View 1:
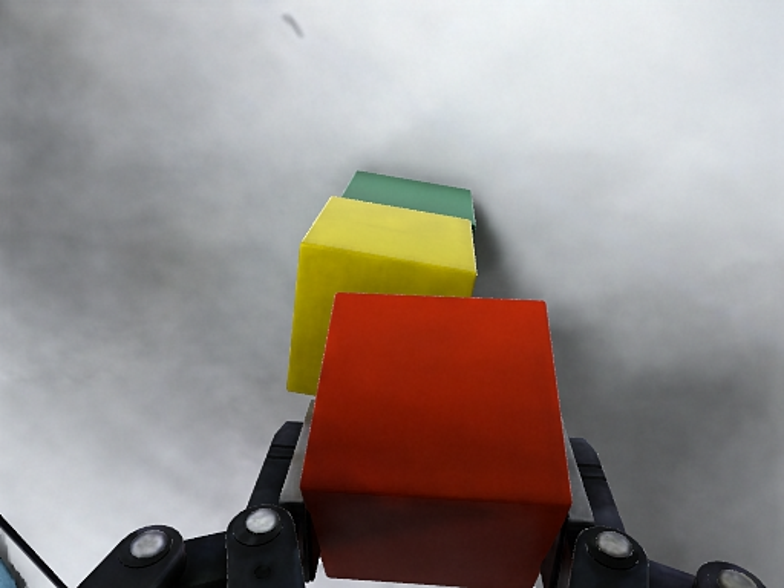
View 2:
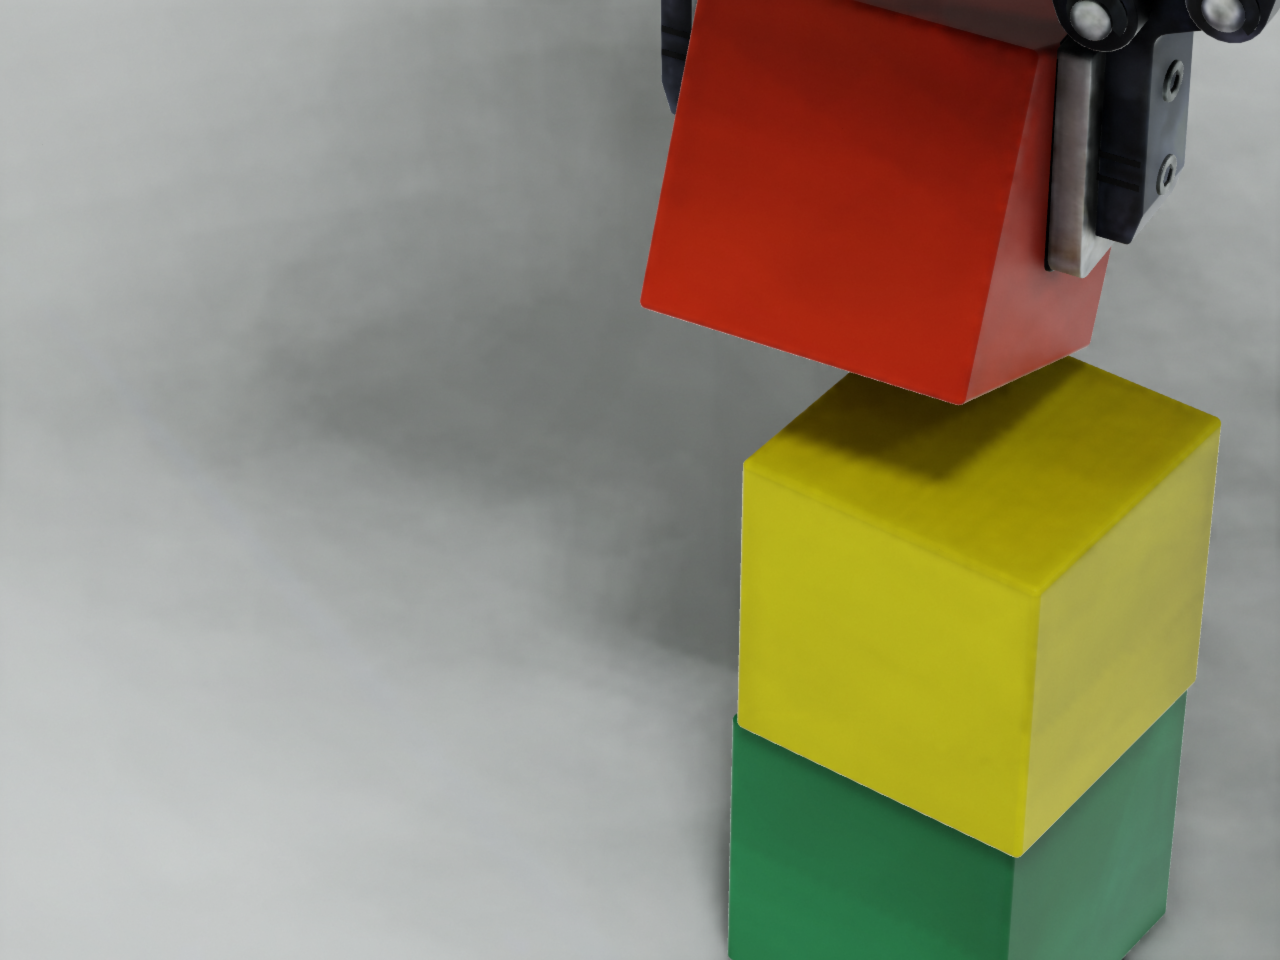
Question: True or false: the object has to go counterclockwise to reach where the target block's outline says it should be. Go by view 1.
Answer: False.
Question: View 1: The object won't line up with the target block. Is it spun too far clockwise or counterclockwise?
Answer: It's spun 8° too far counterclockwise.
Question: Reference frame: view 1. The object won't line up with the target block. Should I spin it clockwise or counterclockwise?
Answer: Spin it 8° clockwise.
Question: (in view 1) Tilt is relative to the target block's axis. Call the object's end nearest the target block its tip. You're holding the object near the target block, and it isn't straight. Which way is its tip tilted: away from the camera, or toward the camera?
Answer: toward
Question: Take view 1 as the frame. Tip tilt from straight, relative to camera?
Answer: 23° toward the camera.
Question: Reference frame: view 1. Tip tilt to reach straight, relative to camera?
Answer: 23° away from the camera.
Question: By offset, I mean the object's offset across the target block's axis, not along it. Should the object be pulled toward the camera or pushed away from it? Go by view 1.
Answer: pushed
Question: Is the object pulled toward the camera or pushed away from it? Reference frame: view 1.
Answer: pulled
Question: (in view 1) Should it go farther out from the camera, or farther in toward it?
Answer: Farther out from the camera, 4 mm.
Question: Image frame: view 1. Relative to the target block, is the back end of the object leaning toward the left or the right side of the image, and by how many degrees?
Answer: Toward the right side, 3 degrees
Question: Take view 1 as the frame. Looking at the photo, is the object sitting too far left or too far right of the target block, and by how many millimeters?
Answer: Too far right, 17 mm
